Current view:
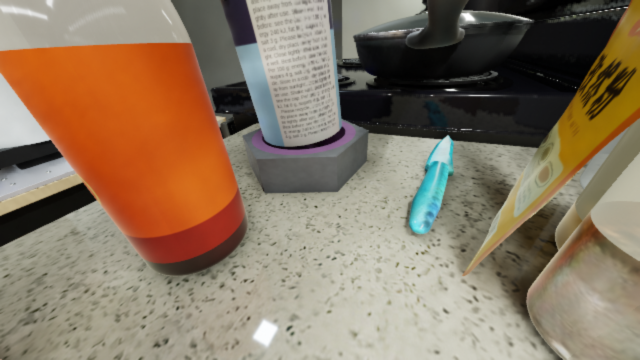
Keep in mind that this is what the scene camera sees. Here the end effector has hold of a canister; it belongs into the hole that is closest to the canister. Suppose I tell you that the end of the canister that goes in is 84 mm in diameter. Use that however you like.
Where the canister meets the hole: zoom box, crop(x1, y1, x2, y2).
crop(150, 0, 410, 260)
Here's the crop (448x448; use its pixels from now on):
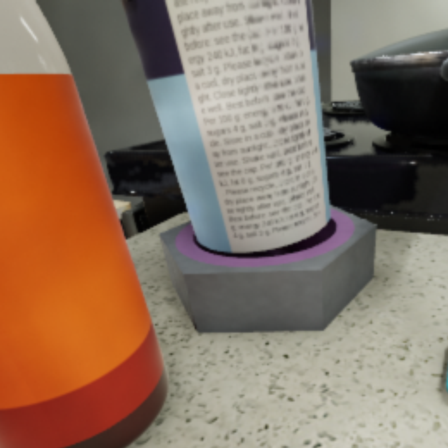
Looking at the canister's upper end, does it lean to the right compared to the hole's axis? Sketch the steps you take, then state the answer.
Leading end at [263, 221]
50 mm back along its center line: [246, 134]
If it were straight, that would be at [253, 133]
The difference has a component of 7.3 px to the left
At about 1.83 px/mm, that's 7.3 / 1.83 = 4.0 mm
Its upper end leans asin(4.0 / 50) = 5° that way, so its leading end points to the right
Final answer: no
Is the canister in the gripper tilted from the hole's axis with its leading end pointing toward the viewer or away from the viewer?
away
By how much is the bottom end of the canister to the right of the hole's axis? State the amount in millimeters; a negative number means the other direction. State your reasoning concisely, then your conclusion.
Leading end at [263, 221], hole at [265, 228]
Gap along the axis ≈ 4.1 mm
Pushed straight in, it lands at [263, 227]
Its miss has a component of 1.4 px to the left
Scale that way ≈ 1.6 px/mm
Offset = 1.4 / 1.6 = 0.9 mm
Final answer: -0.9
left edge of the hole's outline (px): [193, 235]
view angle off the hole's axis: 71°
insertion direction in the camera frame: [0.06, 0.85, 0.53]
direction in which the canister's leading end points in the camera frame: [0.14, 0.81, 0.57]
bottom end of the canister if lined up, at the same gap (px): [264, 222]
